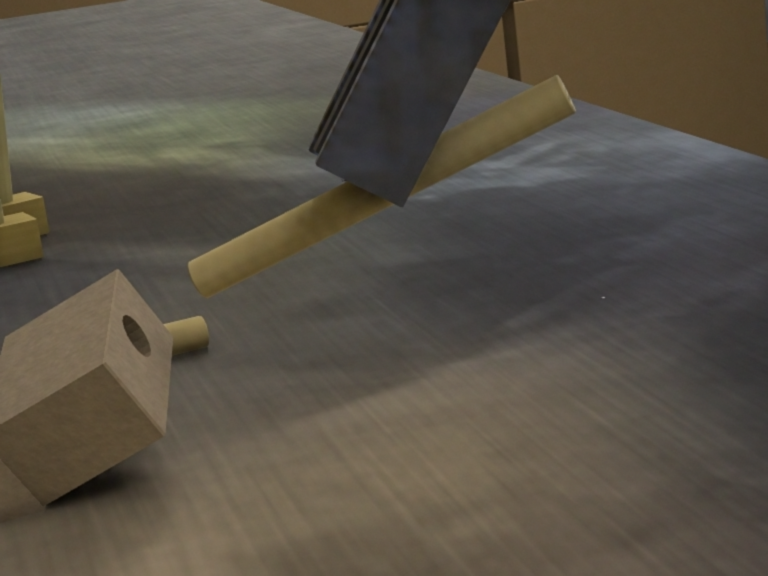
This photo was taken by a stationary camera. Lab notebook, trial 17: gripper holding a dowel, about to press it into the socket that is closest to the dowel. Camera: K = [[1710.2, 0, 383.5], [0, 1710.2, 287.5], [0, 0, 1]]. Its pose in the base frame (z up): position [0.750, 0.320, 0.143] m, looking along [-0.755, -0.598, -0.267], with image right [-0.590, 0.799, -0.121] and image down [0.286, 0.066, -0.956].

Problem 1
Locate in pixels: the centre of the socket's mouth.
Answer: [136, 335]
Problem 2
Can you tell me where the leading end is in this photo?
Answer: [197, 280]
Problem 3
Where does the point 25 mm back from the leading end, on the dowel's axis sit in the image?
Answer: [293, 231]
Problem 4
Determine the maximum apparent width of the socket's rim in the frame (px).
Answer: 48
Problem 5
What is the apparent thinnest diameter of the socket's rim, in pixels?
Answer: 16
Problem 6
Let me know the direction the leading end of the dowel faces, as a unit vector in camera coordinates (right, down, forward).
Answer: [-0.88, 0.43, 0.19]
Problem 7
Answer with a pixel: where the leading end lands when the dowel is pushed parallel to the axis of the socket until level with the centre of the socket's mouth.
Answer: [120, 326]
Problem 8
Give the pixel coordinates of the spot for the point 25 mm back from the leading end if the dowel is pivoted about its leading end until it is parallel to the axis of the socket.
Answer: [289, 225]
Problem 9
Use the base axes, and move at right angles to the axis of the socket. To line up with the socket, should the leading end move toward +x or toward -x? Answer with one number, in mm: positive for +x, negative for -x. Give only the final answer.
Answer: -6
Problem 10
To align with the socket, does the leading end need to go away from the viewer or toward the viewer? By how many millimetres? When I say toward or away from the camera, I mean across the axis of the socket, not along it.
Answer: 6 mm away
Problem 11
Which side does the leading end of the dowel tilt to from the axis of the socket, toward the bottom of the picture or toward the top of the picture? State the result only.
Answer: up
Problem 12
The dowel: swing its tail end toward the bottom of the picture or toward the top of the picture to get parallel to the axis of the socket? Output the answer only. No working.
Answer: up
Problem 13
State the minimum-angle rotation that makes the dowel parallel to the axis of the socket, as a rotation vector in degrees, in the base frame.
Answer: [3, 2, 0]
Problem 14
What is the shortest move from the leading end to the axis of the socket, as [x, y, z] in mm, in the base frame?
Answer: [-5.9, -1.5, -4.3]
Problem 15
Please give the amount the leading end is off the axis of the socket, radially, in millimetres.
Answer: 7
